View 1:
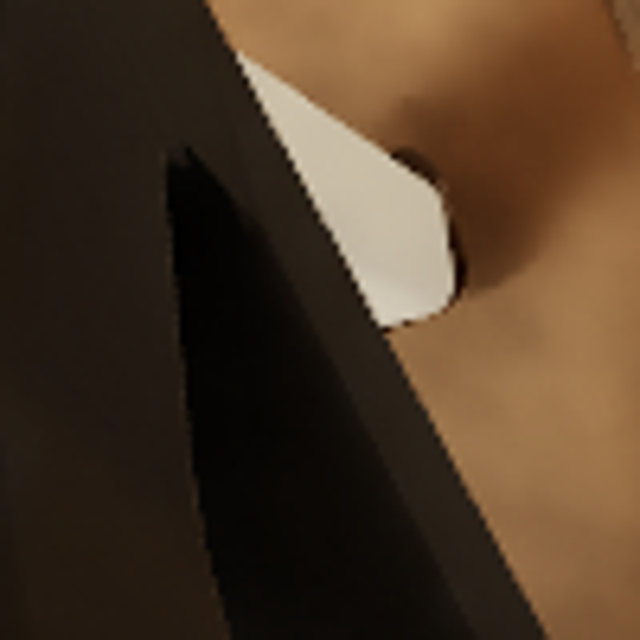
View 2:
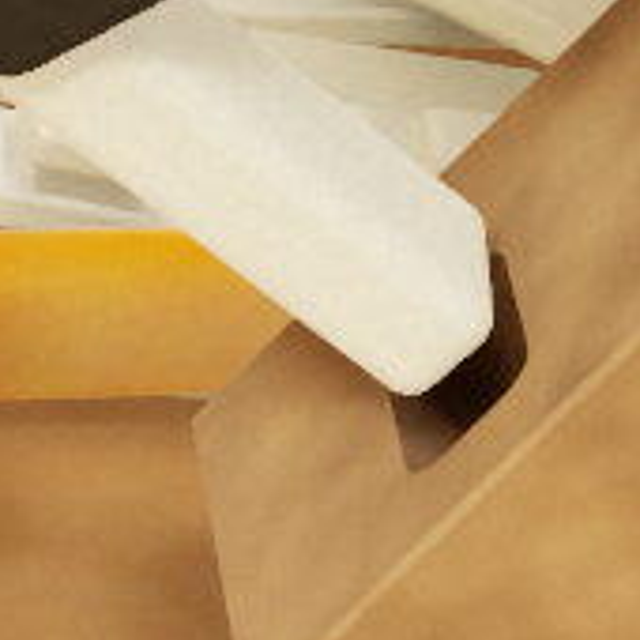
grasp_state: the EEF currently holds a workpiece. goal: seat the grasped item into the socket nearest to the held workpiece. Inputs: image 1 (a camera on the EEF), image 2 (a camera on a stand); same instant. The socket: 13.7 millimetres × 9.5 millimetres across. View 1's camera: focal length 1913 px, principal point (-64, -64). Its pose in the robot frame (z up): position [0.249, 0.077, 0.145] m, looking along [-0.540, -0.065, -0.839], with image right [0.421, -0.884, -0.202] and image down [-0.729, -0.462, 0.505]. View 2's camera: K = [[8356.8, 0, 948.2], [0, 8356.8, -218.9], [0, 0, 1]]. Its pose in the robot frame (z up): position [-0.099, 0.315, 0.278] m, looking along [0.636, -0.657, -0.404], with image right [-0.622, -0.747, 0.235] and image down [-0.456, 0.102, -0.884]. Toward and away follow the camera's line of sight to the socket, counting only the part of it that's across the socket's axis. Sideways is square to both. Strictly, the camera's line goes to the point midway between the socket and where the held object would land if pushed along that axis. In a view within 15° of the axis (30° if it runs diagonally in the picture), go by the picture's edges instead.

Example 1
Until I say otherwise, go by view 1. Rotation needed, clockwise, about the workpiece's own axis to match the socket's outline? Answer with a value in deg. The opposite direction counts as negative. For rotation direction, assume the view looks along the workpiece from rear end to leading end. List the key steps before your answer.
Across its leading end, its midline runs from (346, 207) to (366, 339)
Matched to the socket, that would run from (339, 209) to (373, 337)
So it's rolled about 6° clockwise
Answer: -6

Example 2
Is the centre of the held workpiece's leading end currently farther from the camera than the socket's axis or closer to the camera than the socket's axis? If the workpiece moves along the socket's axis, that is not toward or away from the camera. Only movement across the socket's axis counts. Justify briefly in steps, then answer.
View 1: leading end at (356, 272), socket at (337, 259)
View 2: leading end at (454, 314), socket at (455, 361)
Let g be the gap along the axis, d the offset away from view 1's camera, and s the offset downward in view 1
s ≈ 0.0 mm
In view 1 it looks -1.2 mm out along the axis: 0.5 g + 0.87 d = -1.2
In view 2 it looks 1.6 mm out along the axis: 0.9 g - 0.16 d - 0.4 s = 1.6
Solving: g = 1.4 mm, d = -2.2 mm
Answer: Closer
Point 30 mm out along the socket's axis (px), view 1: (31, 73)
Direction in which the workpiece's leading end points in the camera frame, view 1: [0.59, 0.38, 0.71]
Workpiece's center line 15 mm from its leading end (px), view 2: (252, 159)
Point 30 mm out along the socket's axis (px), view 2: (40, 49)
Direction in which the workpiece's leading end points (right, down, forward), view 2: [0.69, 0.58, 0.44]
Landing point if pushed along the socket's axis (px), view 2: (473, 328)
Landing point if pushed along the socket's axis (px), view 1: (367, 278)
